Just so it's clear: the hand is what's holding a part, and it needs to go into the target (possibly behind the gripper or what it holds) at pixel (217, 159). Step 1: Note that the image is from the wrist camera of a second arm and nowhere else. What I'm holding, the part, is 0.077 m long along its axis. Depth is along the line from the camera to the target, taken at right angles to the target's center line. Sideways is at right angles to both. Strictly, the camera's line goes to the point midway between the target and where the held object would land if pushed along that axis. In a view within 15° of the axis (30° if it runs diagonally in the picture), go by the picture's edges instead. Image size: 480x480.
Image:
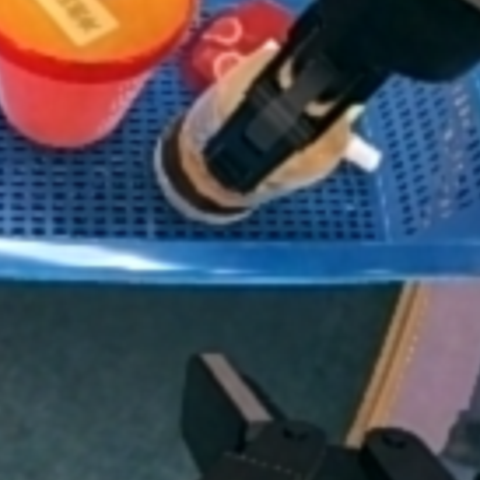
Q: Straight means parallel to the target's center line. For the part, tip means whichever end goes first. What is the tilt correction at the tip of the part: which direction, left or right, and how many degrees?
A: Right, 11°
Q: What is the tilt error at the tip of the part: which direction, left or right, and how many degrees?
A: Left, 11°
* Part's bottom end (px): (230,151)
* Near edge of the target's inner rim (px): (187,199)
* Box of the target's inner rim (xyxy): [163, 110, 268, 211]
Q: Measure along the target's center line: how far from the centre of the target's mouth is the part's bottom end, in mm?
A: Can't tell exactly at this size: roughly 2 to 41 mm. A closer look would help.
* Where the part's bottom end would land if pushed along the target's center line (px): (222,162)
